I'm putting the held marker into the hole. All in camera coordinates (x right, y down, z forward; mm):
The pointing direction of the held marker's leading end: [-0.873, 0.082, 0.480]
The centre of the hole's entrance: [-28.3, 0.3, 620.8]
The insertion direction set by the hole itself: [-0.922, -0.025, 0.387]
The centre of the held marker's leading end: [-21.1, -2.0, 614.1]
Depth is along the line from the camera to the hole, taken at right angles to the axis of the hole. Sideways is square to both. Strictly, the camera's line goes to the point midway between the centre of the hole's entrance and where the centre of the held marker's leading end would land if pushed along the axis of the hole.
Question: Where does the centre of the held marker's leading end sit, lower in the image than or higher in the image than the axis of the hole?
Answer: higher

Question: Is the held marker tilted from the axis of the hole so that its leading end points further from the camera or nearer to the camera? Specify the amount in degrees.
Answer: further, 6°

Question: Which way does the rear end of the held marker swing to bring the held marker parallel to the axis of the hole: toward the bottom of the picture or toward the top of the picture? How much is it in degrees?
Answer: down, 6°

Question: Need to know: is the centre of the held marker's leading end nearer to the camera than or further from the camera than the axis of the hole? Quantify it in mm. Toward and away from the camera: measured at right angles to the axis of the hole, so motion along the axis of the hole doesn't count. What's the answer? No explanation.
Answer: nearer, 3.5 mm
